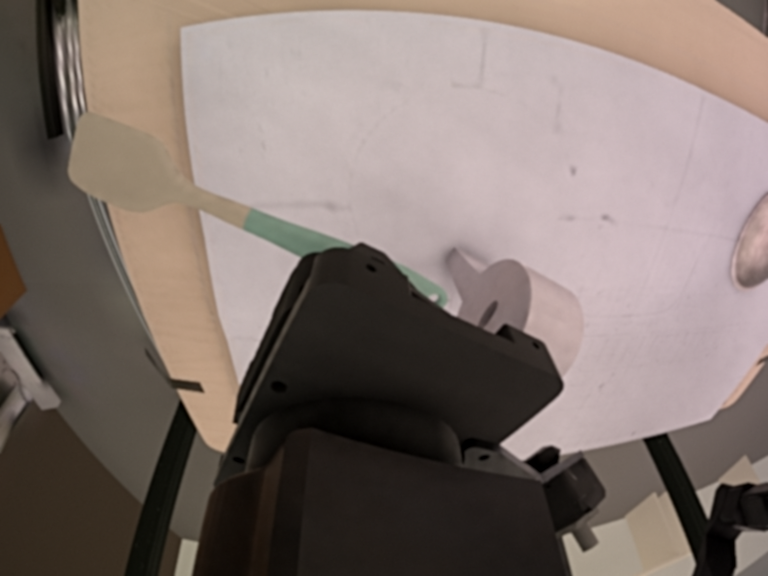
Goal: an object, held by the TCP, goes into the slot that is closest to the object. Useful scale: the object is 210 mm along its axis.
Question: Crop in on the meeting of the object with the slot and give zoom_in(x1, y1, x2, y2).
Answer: zoom_in(380, 270, 510, 400)
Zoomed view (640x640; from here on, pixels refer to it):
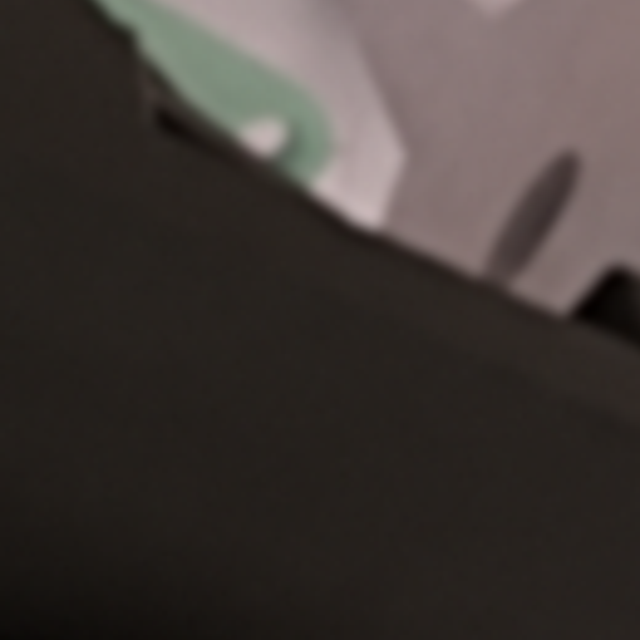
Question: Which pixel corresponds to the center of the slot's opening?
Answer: (530, 223)
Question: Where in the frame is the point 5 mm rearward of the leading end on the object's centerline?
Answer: (285, 149)
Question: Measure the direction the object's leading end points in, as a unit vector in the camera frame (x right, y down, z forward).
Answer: [0.88, 0.37, 0.29]
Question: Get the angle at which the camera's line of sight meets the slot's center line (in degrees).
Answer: 57°
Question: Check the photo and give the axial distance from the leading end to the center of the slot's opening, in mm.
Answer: 29.3 mm
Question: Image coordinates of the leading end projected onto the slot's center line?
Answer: (318, 133)
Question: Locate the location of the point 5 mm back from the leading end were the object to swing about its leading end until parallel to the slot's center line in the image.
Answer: (285, 150)
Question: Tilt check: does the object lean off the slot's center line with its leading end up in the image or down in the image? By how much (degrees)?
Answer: down, 1°
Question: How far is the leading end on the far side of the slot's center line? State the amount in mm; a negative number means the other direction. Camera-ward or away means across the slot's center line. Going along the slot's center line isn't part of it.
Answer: -4.6
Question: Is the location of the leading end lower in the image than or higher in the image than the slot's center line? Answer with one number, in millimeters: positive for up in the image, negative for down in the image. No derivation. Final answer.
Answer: -3.0
